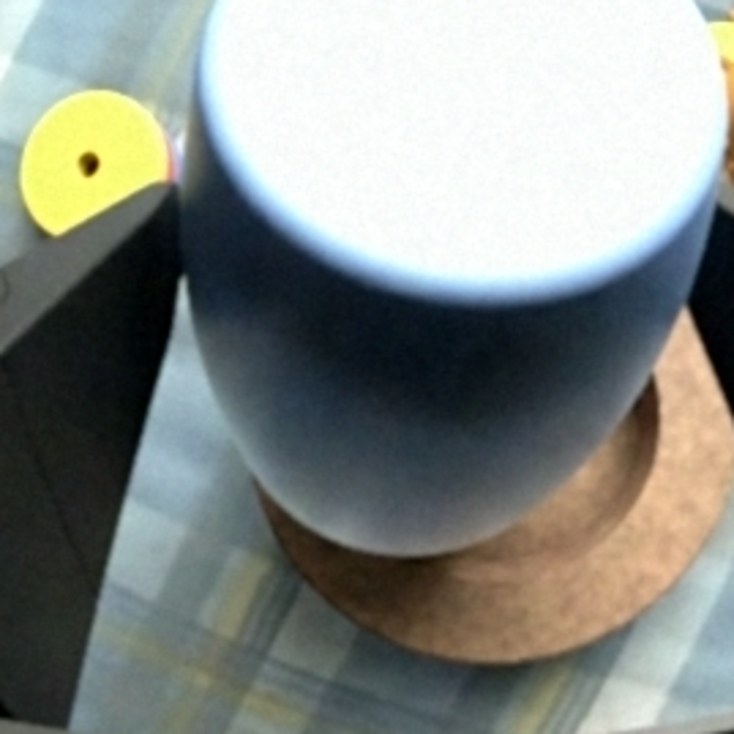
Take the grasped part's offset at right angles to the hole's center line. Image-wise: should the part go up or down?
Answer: Down

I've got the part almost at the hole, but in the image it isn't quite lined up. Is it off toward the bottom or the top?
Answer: top

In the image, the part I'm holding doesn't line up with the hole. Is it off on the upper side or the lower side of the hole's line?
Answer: upper

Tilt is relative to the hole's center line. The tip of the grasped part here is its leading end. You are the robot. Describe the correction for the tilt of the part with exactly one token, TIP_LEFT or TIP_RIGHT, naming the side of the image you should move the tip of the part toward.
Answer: TIP_RIGHT

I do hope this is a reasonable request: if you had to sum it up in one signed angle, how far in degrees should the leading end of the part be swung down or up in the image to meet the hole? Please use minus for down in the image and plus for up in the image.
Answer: +17°

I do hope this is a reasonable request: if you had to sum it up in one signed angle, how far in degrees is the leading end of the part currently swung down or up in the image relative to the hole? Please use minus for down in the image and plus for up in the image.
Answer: -17°

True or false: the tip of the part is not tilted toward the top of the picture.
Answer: True

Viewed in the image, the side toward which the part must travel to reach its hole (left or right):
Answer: Right

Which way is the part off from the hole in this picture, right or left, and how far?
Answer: Left, 20 mm
